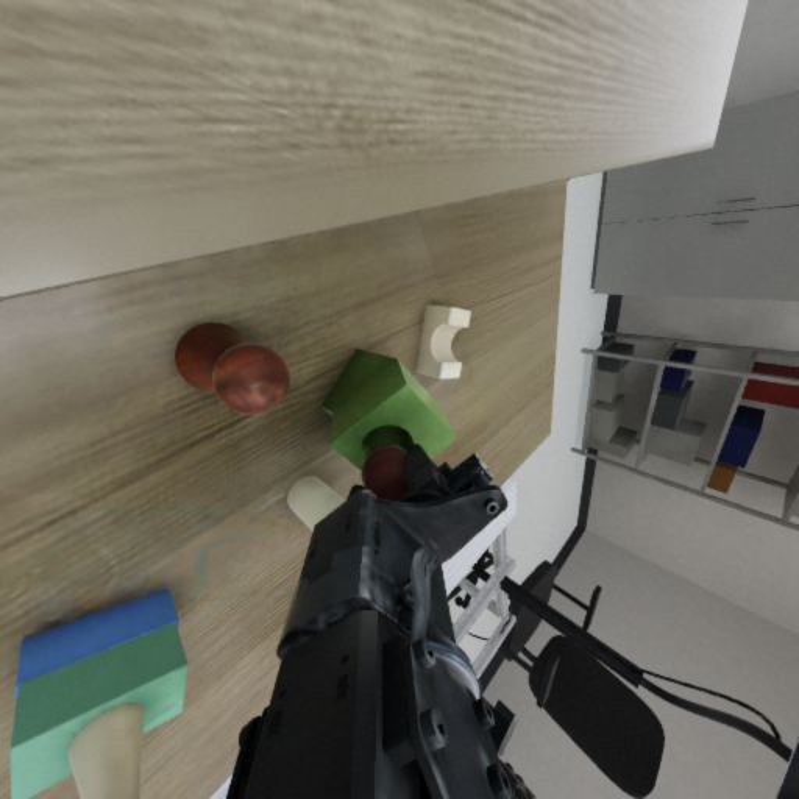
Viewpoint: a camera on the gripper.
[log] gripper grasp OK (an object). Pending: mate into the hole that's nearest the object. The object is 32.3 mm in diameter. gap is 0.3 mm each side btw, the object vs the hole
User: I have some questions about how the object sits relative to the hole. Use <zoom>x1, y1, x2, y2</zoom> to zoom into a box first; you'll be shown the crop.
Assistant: <zoom>310, 380, 470, 540</zoom>
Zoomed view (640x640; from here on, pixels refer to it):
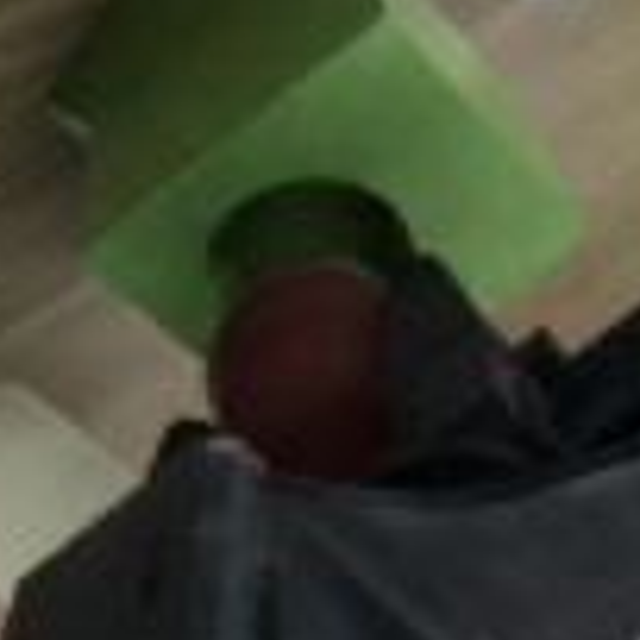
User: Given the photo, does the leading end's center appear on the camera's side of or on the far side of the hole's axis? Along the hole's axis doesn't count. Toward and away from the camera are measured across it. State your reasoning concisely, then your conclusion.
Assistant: Leading end at (299, 316), hole at (309, 268)
Gap along the axis ≈ 7.3 mm
Pushed straight in, it lands at (295, 286)
Its miss has a component of 15.5 px away from the camera
Scale that way ≈ 5.24 px/mm
Offset = 15.5 / 5.24 = 3.0 mm
Final answer: far side
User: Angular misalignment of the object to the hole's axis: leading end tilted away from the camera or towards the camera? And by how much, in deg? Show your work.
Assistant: If it were straight, the object would be seen about 38° from end-on
It's seen about 44° from end-on
Its rear end leans 44 - 38 = 6° away from the camera, so its leading end points towards the camera
Final answer: towards, 6°
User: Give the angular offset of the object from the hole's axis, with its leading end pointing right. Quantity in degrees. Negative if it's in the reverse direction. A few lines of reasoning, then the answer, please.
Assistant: Leading end at (299, 316)
30 mm back along its center line: (348, 468)
If it were straight, that would be at (319, 457)
The difference has a component of 26.9 px right
At about 7.61 px/mm, that's 26.9 / 7.61 = 3.5 mm
Its rear end leans asin(3.5 / 30) = 7° that way, so its leading end points left
Final answer: -7
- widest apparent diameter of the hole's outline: 214 px
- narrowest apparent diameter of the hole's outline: 173 px
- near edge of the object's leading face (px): (290, 251)
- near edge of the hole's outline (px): (296, 179)
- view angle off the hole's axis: 36°
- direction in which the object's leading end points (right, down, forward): [-0.25, -0.53, 0.81]
